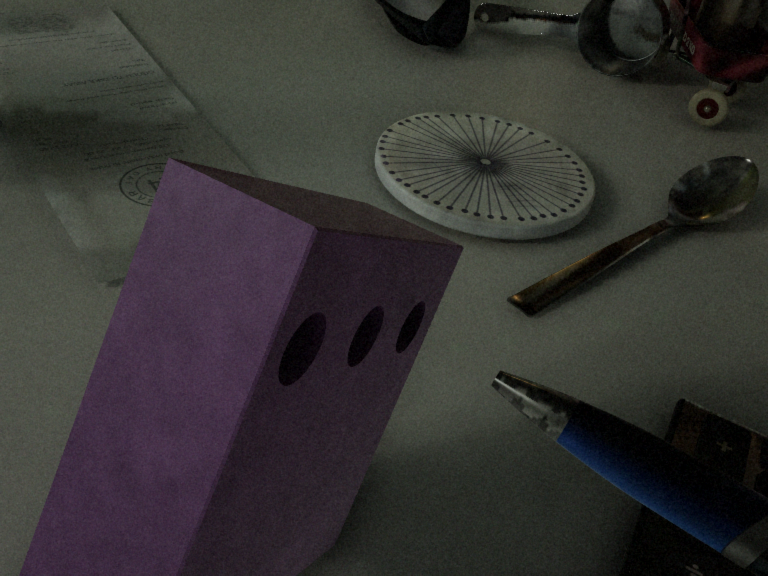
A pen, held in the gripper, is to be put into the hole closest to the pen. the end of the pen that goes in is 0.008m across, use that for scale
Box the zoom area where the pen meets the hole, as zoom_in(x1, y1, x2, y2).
zoom_in(300, 130, 700, 530)
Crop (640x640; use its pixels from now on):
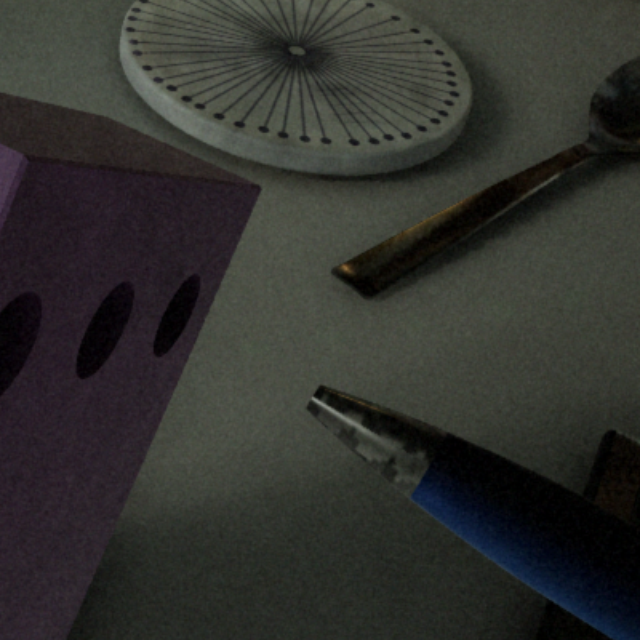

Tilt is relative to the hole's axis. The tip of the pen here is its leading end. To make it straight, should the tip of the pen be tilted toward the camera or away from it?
The tip should be tilted 4° away from the camera.

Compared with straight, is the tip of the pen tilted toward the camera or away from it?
The tip is tilted 4° toward the camera.

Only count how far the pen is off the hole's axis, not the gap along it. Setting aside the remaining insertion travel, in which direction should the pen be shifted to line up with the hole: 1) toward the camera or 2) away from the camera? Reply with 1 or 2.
2

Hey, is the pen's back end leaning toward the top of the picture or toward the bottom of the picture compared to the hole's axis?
down

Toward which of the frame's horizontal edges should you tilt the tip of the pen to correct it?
Toward the bottom edge

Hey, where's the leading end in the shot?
(313, 397)

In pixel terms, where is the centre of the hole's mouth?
(105, 330)

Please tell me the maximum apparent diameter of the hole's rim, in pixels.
109 px

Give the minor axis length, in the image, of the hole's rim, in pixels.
34 px

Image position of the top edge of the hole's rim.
(130, 281)

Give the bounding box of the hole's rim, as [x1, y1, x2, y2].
[76, 281, 134, 379]

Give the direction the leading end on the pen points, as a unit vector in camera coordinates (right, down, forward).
[-0.83, -0.49, 0.26]

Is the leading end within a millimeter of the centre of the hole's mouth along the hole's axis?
no

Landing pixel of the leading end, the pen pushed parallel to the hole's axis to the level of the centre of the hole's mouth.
(110, 294)

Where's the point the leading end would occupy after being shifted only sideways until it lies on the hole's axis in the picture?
(302, 431)
